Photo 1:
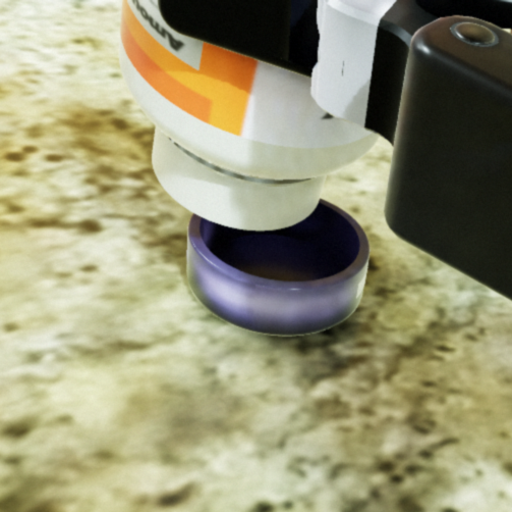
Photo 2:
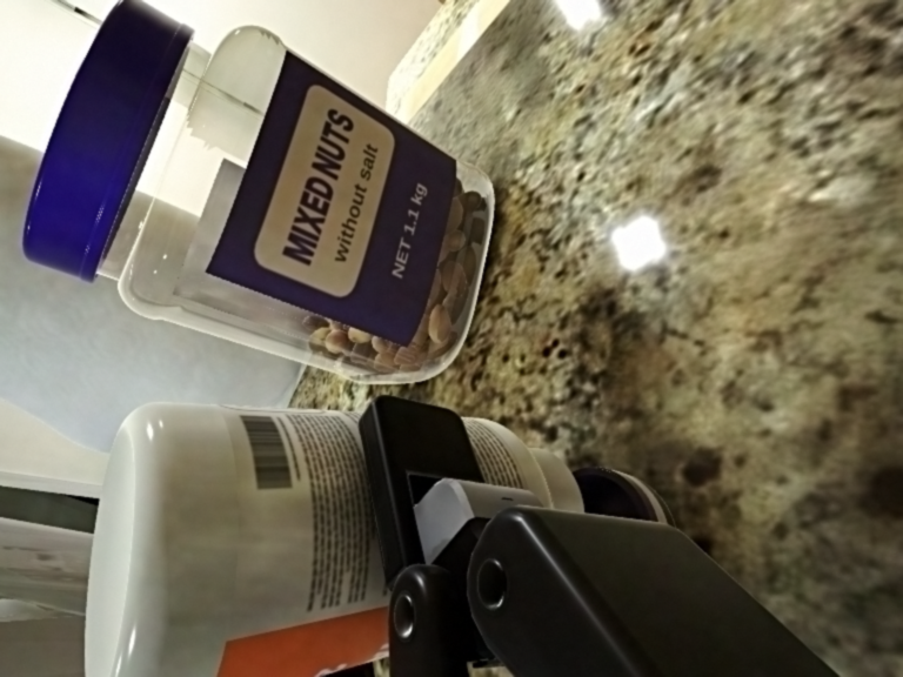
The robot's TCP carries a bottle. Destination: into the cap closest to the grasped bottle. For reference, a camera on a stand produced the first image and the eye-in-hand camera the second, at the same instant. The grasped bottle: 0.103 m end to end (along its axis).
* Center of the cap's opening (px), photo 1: (281, 234)
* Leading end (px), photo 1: (239, 172)
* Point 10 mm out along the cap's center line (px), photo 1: (285, 195)
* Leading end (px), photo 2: (534, 509)
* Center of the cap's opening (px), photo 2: (588, 537)
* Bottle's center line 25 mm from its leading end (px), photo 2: (469, 516)
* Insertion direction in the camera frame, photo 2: [0.78, 0.32, 0.54]
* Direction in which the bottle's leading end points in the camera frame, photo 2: [0.77, 0.13, 0.62]
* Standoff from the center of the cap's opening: 14 mm
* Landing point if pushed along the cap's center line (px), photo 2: (566, 515)
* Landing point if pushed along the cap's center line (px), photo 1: (236, 227)
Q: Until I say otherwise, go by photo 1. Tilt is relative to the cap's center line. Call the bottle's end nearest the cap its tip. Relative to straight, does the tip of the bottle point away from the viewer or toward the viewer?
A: away
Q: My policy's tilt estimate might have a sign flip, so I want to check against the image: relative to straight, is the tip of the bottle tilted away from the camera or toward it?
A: The tip is tilted away from the camera.
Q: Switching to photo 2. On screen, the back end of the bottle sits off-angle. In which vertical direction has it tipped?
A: Down
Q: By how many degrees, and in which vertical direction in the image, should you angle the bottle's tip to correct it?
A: 11° down
